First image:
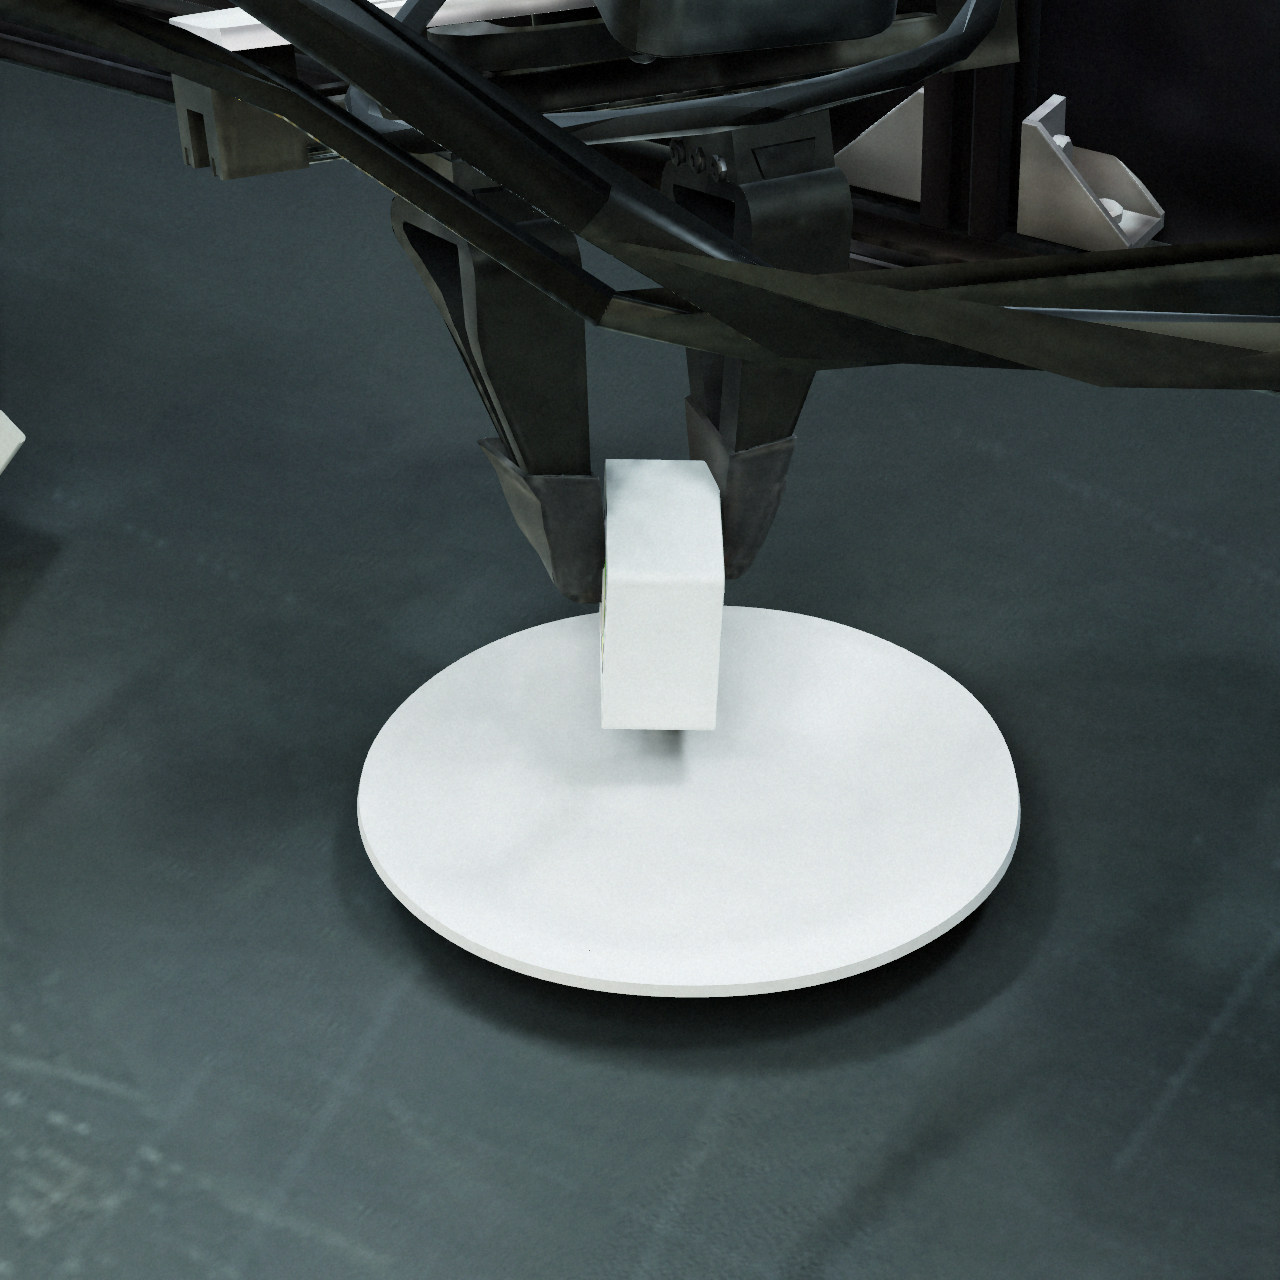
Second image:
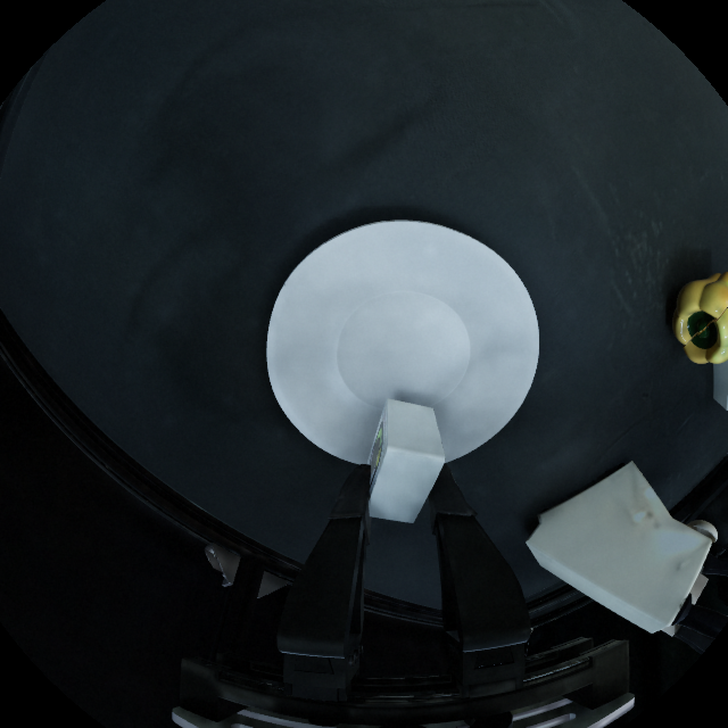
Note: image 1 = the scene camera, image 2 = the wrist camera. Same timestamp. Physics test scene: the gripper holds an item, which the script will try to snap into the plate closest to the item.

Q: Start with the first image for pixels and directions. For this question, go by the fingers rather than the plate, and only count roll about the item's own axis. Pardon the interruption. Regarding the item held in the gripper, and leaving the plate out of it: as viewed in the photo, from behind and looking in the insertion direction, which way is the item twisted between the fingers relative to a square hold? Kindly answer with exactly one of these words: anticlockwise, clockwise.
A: clockwise
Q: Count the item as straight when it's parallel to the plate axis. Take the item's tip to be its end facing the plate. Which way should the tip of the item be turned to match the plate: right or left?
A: Right
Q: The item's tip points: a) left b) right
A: a
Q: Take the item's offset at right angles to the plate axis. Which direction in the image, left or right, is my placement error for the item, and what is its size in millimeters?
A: Left, 6 mm
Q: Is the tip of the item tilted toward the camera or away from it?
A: away
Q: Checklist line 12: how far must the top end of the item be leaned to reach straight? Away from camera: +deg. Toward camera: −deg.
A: 5°
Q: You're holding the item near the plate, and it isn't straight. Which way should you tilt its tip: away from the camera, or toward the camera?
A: toward
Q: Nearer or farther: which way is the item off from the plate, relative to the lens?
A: Farther
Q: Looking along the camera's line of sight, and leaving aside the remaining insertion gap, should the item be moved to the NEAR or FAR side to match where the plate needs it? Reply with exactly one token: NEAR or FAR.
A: NEAR
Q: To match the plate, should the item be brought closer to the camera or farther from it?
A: Closer
